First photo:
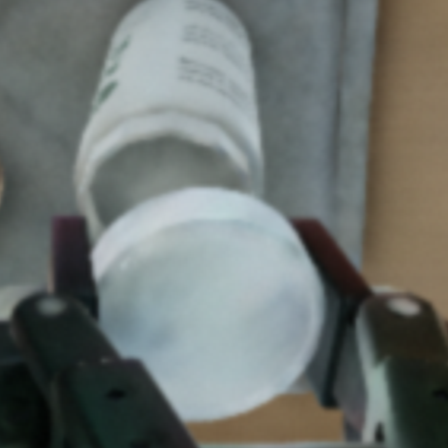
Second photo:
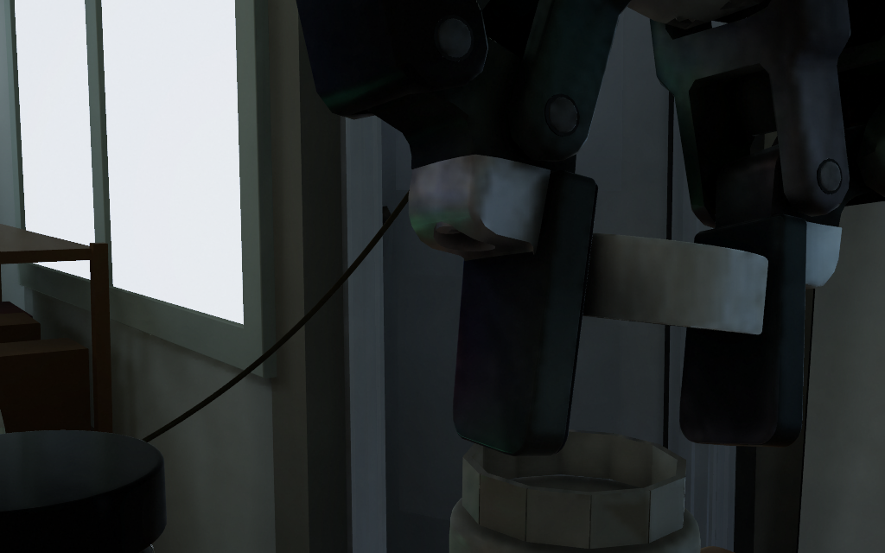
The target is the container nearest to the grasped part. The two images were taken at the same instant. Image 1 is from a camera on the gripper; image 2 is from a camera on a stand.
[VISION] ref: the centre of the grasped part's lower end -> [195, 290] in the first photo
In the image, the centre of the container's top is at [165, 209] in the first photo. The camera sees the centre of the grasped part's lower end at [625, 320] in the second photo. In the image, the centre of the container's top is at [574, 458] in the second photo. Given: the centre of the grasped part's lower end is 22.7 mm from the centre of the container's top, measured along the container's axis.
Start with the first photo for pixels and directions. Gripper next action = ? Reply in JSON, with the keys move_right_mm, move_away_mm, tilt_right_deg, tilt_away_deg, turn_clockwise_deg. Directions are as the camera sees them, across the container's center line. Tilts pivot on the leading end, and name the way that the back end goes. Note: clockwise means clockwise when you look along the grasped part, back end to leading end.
{"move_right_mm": -6.5, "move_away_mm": -3.9, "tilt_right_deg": -9, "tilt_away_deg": 4, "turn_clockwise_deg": 0}
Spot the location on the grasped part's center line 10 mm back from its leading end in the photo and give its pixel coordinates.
[204, 320]
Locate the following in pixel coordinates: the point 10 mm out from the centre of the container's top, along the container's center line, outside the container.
[163, 234]
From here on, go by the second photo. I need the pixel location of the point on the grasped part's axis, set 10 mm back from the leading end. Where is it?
[631, 258]
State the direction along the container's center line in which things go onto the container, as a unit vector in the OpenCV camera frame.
[-0.01, 0.99, 0.11]
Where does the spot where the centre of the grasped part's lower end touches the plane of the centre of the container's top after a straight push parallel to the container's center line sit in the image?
[620, 458]
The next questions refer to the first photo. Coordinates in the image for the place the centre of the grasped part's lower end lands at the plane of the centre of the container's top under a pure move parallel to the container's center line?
[196, 227]
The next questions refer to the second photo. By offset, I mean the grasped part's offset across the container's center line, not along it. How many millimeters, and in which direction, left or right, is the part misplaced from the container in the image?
7.4 mm, right
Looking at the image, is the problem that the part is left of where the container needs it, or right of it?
It's right of it.
